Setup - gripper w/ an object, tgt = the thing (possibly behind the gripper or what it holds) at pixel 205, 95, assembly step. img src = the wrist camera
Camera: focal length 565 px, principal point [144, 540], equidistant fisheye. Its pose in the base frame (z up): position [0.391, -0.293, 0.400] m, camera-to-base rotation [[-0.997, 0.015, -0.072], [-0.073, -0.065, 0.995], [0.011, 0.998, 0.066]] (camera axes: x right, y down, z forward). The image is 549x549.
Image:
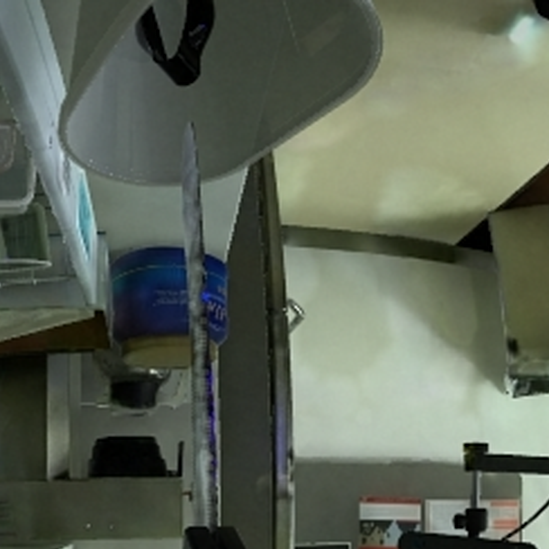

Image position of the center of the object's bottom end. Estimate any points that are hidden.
[188, 124]
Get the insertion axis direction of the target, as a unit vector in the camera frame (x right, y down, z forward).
[-0.01, -1.00, -0.07]
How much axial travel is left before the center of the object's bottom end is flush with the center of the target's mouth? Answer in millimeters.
0.8 mm
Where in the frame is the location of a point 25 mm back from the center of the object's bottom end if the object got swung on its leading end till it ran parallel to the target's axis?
[190, 166]
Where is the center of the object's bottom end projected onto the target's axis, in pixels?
[206, 97]
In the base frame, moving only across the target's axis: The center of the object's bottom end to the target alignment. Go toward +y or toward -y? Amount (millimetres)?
21.5 mm -y
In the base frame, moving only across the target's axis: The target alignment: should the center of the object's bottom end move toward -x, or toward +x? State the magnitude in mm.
4.5 mm -x
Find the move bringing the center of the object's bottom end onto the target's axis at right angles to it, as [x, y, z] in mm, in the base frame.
[-4.5, -21.5, 0.0]
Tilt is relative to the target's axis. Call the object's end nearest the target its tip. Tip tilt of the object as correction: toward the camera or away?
As correction, the tip should be tilted 13° toward the camera.
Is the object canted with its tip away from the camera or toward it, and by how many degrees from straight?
Tip away from the camera, 13°
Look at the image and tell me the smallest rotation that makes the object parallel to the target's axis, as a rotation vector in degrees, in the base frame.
[-13, -2, 0]
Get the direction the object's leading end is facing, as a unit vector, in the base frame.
[-0.03, 0.22, -0.97]
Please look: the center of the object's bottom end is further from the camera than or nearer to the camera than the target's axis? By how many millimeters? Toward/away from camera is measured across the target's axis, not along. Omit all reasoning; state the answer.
20.2 mm further
